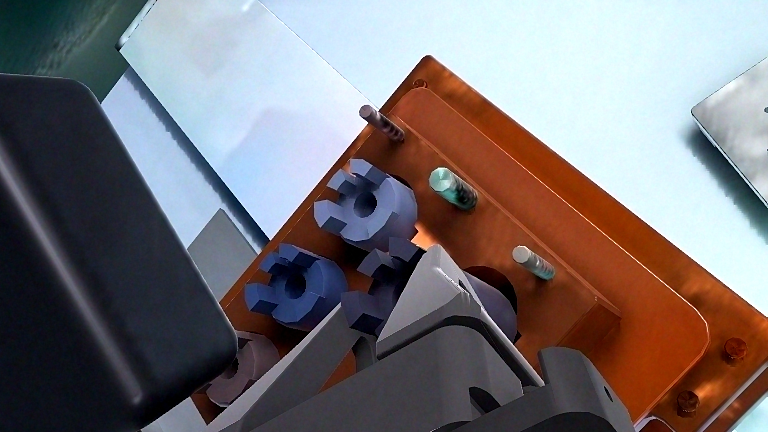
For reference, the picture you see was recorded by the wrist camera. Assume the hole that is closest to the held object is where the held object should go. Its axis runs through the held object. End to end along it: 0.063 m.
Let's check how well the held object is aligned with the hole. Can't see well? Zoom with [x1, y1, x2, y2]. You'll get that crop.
[360, 232, 560, 432]
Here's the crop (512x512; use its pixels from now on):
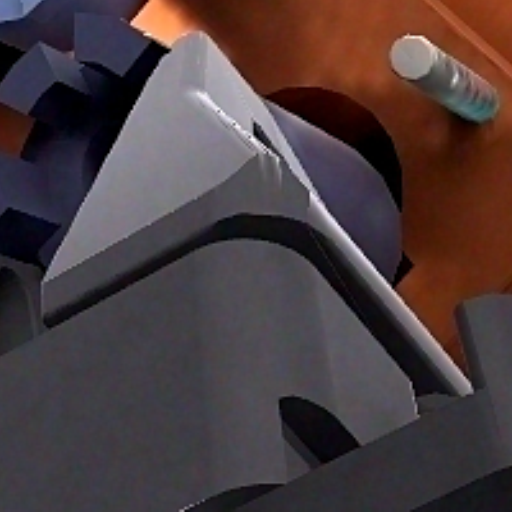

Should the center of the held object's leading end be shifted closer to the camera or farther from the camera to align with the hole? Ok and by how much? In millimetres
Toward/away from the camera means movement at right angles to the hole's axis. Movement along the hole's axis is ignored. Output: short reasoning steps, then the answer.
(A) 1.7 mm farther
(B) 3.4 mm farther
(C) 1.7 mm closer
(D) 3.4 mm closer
Leading end at (301, 246), hole at (310, 201)
Gap along the axis ≈ 1.7 mm
Pushed straight in, it lands at (306, 248)
Its miss has a component of 11.6 px closer to the camera
Scale that way ≈ 6.94 px/mm
Offset = 11.6 / 6.94 = 1.7 mm
Answer: A

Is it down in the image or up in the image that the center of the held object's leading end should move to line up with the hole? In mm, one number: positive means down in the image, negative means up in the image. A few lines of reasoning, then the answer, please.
Leading end at (301, 246), hole at (310, 201)
Gap along the axis ≈ 1.7 mm
Pushed straight in, it lands at (306, 248)
Its miss has a component of 45.8 px down in the image
Scale that way ≈ 7.51 px/mm
Offset = 45.8 / 7.51 = 6.1 mm
Answer: -6.1

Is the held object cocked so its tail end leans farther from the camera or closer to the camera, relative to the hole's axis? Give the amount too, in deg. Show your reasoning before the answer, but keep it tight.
If it were straight, the held object would be seen about 24° from end-on
It's seen about 25° from end-on
Its tail end leans 25 - 24 = 1° farther from the camera, so its leading end points closer to the camera
Answer: Farther, 1 degree
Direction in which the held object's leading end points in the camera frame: [0.50, 0.29, 0.81]
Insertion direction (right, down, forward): [0.50, 0.26, 0.83]
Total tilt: 2 degrees
